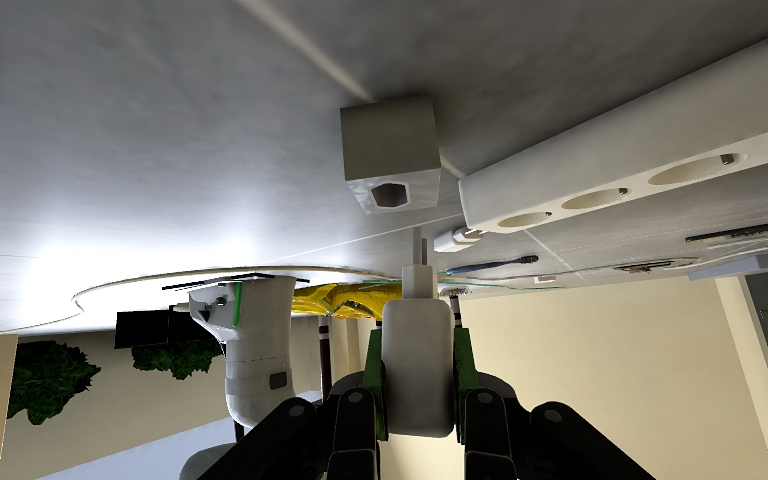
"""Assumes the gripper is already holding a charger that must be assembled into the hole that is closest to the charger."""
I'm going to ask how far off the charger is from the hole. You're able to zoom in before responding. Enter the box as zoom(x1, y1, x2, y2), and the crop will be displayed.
zoom(240, 90, 630, 480)
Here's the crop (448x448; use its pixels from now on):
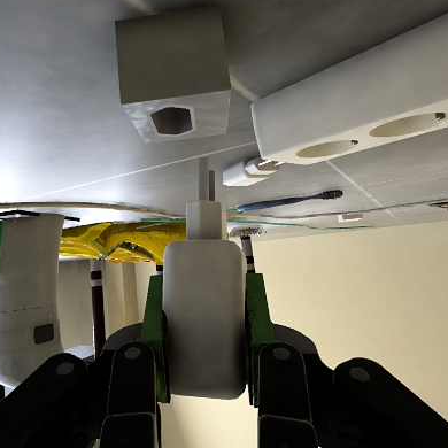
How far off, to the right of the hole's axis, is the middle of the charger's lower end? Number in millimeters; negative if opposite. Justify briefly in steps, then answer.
Leading end at (207, 165), hole at (172, 122)
Gap along the axis ≈ 20.1 mm
Pushed straight in, it lands at (201, 118)
Its miss has a component of 28.8 px to the right
Scale that way ≈ 2.39 px/mm
Offset = 28.8 / 2.39 = 12.1 mm
Answer: 12.1
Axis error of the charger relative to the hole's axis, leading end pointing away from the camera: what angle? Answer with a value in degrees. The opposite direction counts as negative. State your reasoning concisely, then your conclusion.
If it were straight, the charger would be seen about 77° from end-on
It's seen about 73° from end-on
Its rear end leans 77 - 73 = 4° nearer to the camera, so its leading end points further from the camera
Answer: 4
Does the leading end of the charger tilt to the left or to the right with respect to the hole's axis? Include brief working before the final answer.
Leading end at (207, 165)
50 mm back along its center line: (208, 294)
If it were straight, that would be at (222, 293)
The difference has a component of 14.1 px to the left
At about 2.68 px/mm, that's 14.1 / 2.68 = 5.3 mm
Its rear end leans asin(5.3 / 50) = 6° that way, so its leading end points to the right
Answer: Right
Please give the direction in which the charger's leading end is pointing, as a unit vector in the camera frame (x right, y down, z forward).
[0.02, -0.96, 0.28]
